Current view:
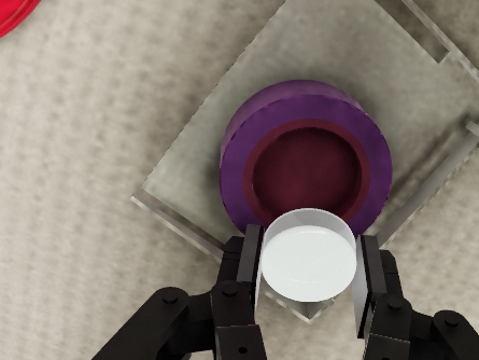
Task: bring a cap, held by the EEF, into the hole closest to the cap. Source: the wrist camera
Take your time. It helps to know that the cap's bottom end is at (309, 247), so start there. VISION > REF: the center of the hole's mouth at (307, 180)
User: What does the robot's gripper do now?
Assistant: Swing the cap's rear end 9.7° to the right and 4.3° nearer to the camera, pivoting on its leading end. Shift the cap 0.68 cm to the right and 2.62 cm nearer to the camera. Then slide it straight in.
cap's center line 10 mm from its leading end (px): (308, 262)
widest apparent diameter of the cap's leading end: 93 px
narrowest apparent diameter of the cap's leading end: 75 px
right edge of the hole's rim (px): (360, 165)
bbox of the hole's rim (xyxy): [251, 127, 361, 230]
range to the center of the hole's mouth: 20.9 cm
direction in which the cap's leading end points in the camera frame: [0.00, -0.55, 0.84]
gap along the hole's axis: 0.45 cm
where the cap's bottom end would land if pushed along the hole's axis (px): (307, 242)
